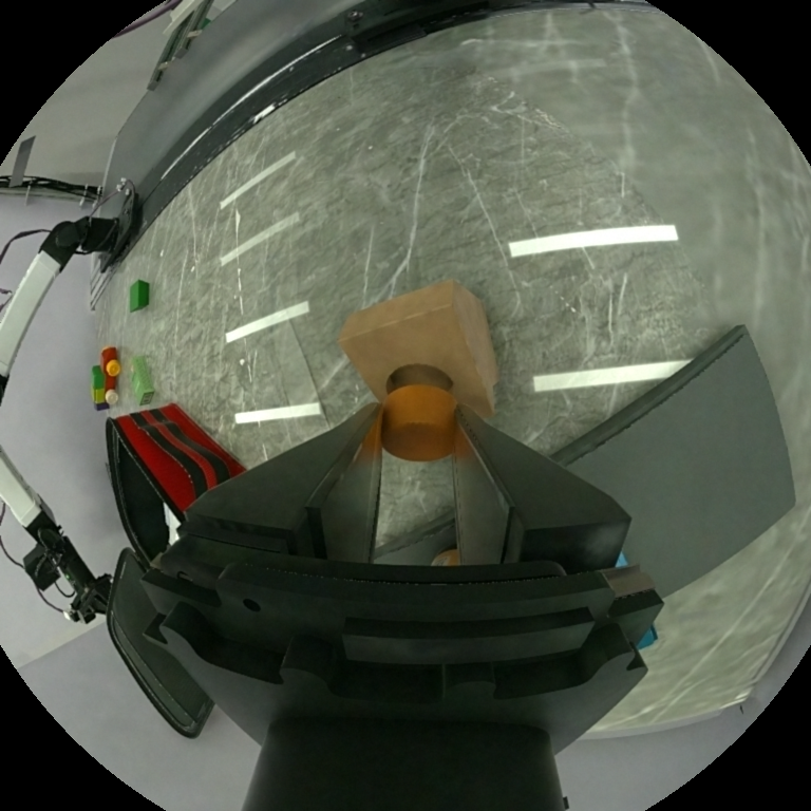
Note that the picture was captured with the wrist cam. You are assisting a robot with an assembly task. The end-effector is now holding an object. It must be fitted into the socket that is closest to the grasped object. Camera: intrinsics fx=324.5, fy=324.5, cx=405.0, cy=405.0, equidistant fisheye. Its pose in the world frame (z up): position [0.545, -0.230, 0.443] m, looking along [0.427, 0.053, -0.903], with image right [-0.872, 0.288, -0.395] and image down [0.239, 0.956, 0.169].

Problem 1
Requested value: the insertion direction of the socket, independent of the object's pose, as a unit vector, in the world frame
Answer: [0.00, -0.63, -0.78]

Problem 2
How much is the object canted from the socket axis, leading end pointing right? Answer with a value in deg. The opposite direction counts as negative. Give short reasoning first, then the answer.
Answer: Leading end at (420,409)
10 mm back along its center line: (419,432)
If it were straight, that would be at (417,430)
The difference has a component of 2.4 px right
At about 2.82 px/mm, that's 2.4 / 2.82 = 0.9 mm
Its tail end leans asin(0.9 / 10) = 5° that way, so its leading end points left
Answer: -5

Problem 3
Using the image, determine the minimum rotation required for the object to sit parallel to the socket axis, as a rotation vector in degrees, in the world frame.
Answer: [7, 1, -1]

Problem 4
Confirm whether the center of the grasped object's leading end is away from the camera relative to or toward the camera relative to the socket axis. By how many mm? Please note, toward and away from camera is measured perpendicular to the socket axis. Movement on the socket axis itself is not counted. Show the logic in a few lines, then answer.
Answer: Leading end at (420,409), socket at (420,390)
Gap along the axis ≈ 16.2 mm
Pushed straight in, it lands at (424,380)
Its miss has a component of 10.6 px toward the camera
Scale that way ≈ 1.74 px/mm
Offset = 10.6 / 1.74 = 6.1 mm
Answer: 6.1 mm toward

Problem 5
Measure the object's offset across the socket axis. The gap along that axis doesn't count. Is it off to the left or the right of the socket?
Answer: right

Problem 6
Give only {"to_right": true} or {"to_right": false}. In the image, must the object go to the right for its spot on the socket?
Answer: {"to_right": false}

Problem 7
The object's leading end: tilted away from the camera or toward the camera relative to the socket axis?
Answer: Toward

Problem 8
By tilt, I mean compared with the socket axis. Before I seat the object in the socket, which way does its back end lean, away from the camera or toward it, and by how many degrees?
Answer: Away from the camera, by 5 degrees.

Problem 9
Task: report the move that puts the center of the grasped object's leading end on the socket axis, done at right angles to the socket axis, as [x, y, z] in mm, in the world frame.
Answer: [4.2, 3.6, -2.9]
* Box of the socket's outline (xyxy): [386, 363, 454, 413]
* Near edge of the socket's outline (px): (423,364)
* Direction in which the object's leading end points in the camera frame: [0.05, -0.80, 0.60]
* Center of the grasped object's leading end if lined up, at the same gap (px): (416,419)
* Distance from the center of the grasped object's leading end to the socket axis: 6.2 mm
